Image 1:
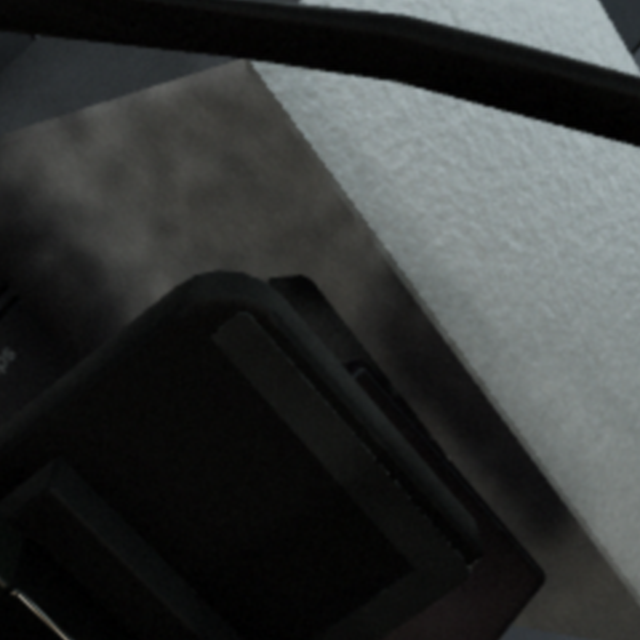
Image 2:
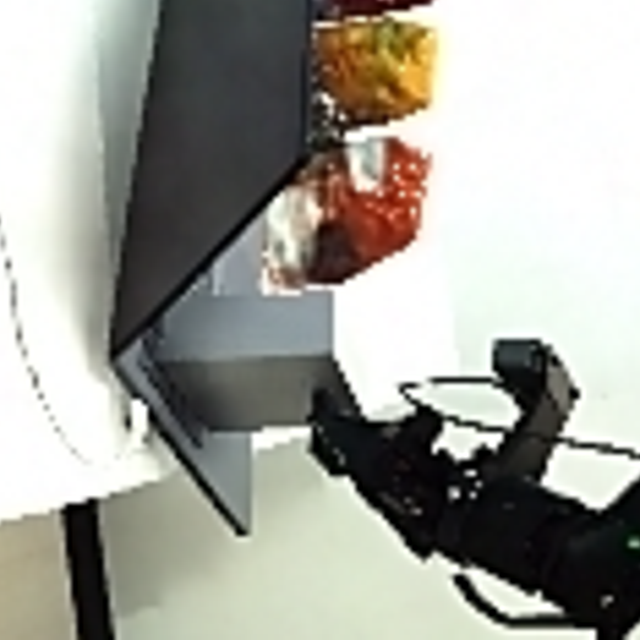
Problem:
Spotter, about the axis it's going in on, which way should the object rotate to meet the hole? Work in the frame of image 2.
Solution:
Clockwise
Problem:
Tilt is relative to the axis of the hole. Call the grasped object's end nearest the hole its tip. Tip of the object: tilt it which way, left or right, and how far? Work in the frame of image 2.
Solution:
4° to the left
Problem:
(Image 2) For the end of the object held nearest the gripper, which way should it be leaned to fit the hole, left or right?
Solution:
right
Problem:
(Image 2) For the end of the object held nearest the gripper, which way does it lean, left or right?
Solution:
left
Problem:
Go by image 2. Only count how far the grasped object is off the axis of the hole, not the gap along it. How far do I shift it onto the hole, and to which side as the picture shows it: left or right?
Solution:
10 mm to the left
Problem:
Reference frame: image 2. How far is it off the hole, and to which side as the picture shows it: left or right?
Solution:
10 mm to the right
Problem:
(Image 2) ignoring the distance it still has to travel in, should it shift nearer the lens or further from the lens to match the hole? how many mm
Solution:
nearer the lens, 7 mm
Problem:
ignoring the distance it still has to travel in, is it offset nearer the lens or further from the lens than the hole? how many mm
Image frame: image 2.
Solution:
further from the lens, 7 mm
